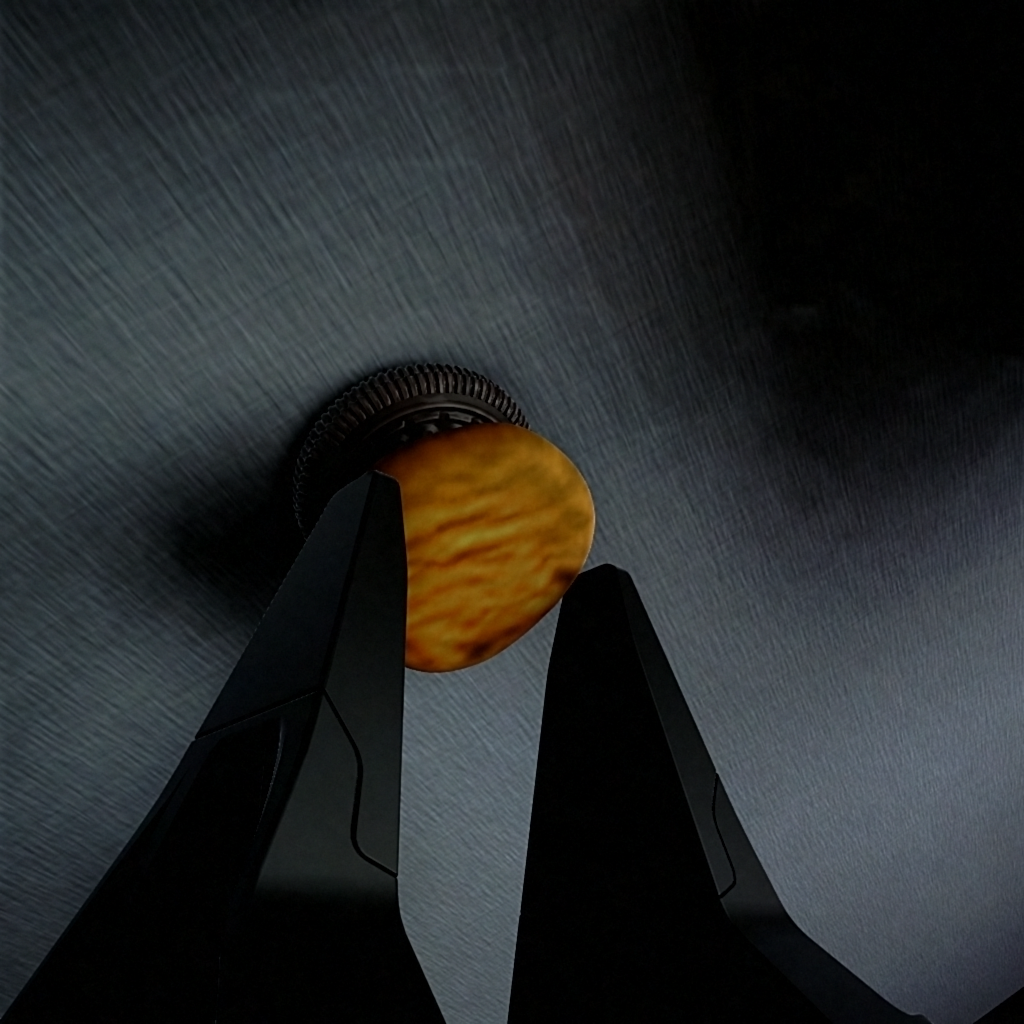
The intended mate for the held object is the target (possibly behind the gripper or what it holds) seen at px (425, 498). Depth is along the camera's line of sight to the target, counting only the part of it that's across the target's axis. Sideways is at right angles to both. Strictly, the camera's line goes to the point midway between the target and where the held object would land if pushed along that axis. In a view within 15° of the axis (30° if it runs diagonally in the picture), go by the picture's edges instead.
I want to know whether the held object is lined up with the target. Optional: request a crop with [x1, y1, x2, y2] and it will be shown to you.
[220, 330, 610, 720]
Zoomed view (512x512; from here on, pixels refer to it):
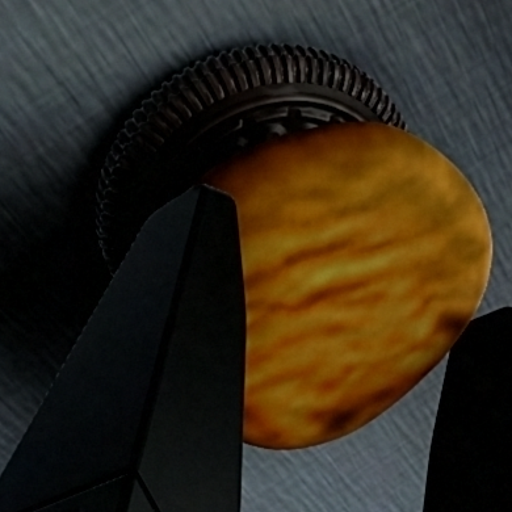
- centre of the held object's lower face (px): (309, 280)
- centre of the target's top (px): (269, 221)
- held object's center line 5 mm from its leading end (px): (325, 303)
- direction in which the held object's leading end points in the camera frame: [-0.42, -0.52, 0.75]
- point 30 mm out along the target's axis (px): (358, 360)
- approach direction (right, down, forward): [-0.40, -0.53, 0.74]
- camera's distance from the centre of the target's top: 15.7 cm
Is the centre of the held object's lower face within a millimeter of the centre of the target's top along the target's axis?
no
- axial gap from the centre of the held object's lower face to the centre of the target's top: 17.1 mm
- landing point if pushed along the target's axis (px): (262, 206)
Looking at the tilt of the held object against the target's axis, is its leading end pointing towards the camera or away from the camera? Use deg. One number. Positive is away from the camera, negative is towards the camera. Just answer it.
0
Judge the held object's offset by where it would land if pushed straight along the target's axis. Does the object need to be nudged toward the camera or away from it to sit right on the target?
Away from it
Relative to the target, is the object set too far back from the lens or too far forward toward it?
Too far forward toward the lens, 2.7 mm.
